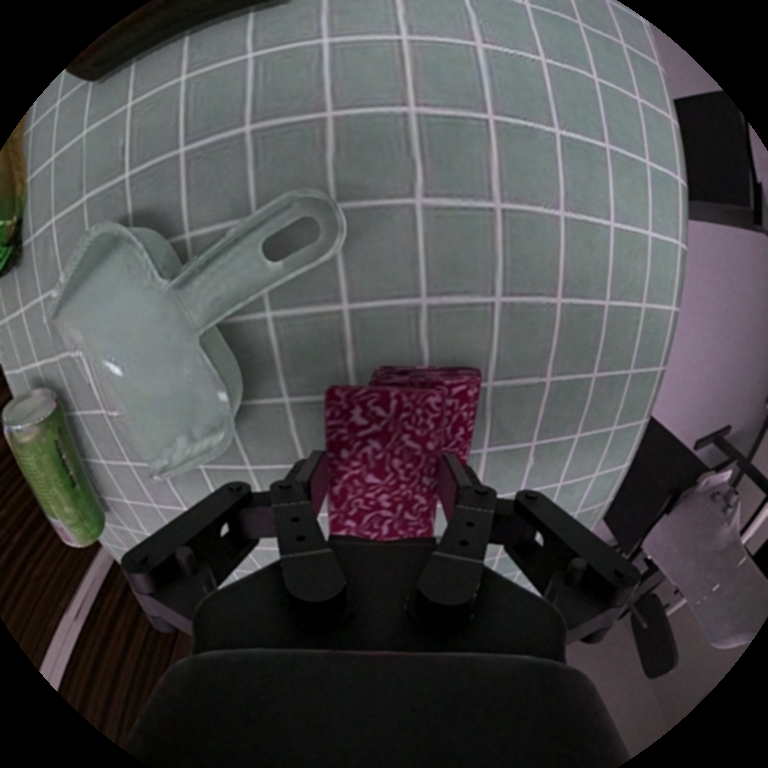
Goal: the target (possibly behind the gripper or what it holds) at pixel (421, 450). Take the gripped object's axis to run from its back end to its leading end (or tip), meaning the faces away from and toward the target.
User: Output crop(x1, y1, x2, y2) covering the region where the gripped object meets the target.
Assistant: crop(180, 310, 500, 630)
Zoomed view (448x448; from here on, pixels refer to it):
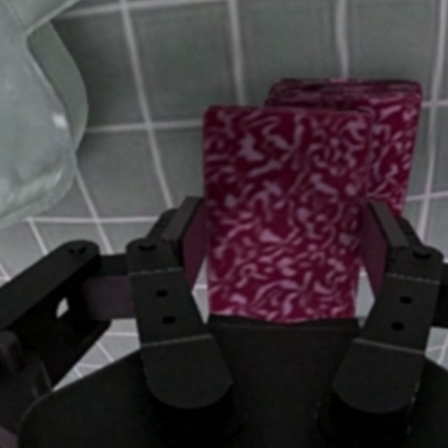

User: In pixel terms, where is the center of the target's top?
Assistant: (338, 196)

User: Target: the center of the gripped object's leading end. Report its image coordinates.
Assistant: (285, 229)

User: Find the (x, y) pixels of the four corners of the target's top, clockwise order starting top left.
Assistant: (265, 96), (425, 94), (389, 266), (267, 273)

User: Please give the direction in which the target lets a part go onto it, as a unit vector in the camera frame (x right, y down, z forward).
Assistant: [-0.06, -0.44, 0.89]

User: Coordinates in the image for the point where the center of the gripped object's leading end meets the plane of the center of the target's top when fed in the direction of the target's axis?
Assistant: (282, 198)

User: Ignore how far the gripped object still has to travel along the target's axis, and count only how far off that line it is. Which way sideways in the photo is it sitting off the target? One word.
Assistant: left

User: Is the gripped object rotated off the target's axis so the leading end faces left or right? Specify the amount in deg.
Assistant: Right, 1°

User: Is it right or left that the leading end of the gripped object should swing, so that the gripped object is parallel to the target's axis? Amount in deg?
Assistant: Left, 1°

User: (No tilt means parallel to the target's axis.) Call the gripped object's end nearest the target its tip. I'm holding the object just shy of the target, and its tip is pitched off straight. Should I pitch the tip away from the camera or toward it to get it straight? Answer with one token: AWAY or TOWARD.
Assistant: TOWARD

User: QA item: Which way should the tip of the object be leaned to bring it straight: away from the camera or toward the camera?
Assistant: The tip should be leaned 19° toward the camera.

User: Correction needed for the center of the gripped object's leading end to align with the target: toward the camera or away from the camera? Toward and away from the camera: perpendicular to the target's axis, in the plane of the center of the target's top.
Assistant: Away

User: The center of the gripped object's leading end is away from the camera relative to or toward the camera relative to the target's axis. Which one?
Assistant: Toward

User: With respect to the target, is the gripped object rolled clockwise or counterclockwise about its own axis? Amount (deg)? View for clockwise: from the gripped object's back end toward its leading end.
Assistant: Clockwise, 1°

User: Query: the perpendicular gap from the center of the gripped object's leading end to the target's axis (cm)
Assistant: 2.2 cm
